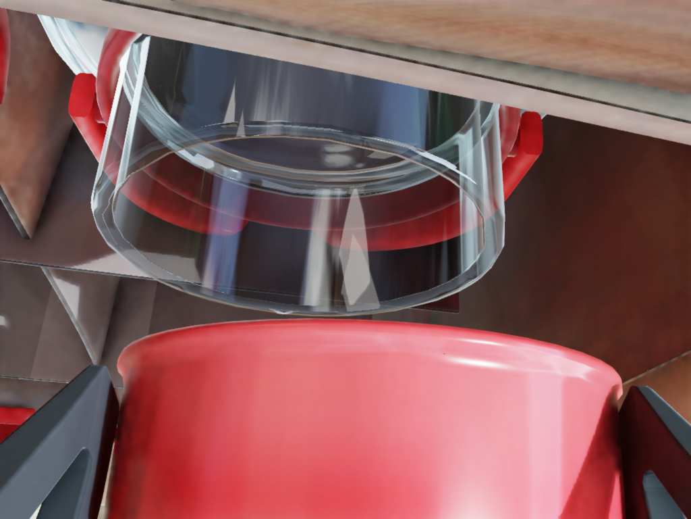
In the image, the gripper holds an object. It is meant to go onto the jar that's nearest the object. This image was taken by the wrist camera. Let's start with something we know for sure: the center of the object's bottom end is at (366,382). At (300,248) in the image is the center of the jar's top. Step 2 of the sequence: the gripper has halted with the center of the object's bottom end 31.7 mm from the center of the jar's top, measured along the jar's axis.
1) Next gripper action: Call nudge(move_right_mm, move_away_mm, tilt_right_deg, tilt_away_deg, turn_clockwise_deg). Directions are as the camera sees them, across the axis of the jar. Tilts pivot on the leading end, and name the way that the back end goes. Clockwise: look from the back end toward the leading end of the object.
nudge(-17.3, -3.3, 0, -4, 0)
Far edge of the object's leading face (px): (355,414)
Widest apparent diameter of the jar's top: 412 px
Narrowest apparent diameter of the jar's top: 182 px
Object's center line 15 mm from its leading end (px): (363,449)
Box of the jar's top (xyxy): [93, 129, 504, 316]
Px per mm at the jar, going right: 4.1
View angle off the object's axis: 79.9°
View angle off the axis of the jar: 64.7°
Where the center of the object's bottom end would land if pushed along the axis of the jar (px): (370,258)
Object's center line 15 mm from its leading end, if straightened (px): (364,449)
